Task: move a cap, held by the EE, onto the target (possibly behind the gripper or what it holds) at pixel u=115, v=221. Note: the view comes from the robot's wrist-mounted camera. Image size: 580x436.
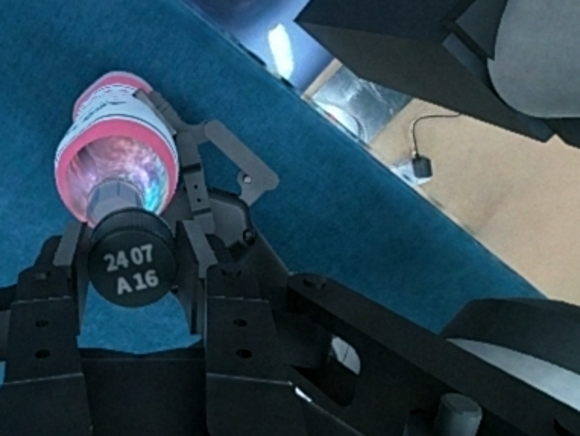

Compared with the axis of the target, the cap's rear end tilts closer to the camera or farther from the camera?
closer
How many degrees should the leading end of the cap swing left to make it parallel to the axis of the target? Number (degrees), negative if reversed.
0.5
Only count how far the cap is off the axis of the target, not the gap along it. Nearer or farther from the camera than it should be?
nearer
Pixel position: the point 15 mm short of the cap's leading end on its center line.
(132, 265)
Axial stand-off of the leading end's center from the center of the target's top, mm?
30.0 mm
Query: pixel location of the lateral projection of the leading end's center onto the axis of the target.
(115, 258)
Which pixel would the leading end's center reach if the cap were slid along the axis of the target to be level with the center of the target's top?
(129, 210)
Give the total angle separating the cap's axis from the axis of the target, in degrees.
6.6 deg
